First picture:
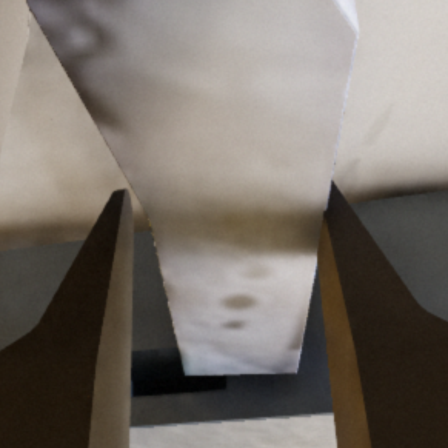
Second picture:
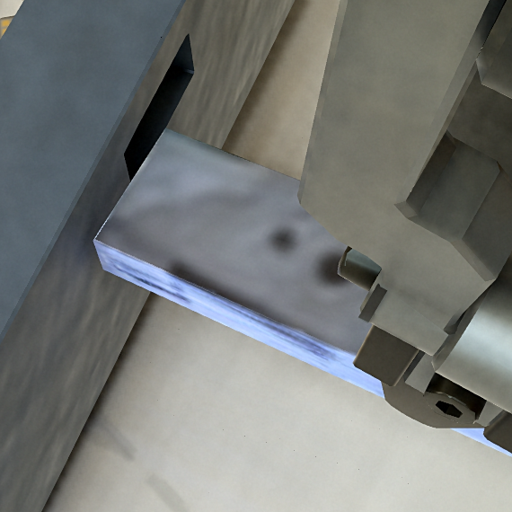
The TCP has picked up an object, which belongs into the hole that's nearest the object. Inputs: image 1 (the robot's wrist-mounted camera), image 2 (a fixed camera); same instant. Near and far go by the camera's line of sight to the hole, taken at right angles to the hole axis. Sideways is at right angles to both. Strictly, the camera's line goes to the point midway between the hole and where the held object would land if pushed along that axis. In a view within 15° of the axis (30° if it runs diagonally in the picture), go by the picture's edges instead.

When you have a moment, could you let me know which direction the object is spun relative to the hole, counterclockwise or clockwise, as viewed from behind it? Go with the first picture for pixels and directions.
Clockwise
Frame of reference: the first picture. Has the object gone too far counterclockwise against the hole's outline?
No
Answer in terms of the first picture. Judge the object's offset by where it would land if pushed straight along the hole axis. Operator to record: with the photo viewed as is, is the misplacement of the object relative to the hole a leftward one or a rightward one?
Rightward
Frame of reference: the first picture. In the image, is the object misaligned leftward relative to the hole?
No
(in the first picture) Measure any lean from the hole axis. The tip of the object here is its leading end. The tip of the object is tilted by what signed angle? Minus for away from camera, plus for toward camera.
-5.4°
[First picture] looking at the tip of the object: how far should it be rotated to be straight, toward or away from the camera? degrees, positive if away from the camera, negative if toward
-5.4°
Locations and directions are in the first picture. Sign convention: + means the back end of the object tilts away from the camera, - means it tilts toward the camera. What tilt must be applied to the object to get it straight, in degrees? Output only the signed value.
+5.4
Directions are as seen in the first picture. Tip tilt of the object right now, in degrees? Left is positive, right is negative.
+3.8°
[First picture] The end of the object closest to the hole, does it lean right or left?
It leans left.
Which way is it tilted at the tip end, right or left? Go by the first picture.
left
